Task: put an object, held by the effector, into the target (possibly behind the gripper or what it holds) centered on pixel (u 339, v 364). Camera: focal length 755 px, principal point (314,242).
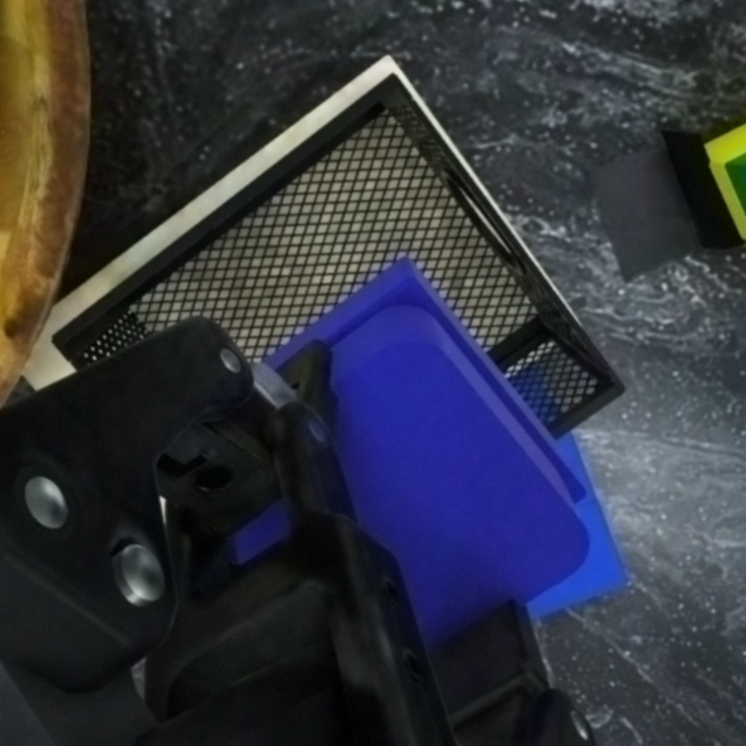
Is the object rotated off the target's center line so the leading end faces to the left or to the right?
right
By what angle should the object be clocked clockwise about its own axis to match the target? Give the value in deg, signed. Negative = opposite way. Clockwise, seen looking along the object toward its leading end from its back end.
1
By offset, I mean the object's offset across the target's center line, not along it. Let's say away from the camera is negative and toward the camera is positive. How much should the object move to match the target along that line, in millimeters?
+15 mm
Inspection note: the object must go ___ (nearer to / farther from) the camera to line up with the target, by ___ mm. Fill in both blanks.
Nearer to, 15 mm
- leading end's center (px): (381,431)
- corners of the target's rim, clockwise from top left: (61,344), (397,85), (616,383), (287,615)
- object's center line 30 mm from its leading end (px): (386,501)
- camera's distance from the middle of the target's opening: 19.4 cm
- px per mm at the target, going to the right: 3.9
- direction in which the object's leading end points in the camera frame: [0.05, -0.23, 0.97]
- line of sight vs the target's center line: 17°
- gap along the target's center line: 10 mm
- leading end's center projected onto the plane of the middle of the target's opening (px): (377,416)
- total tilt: 6°
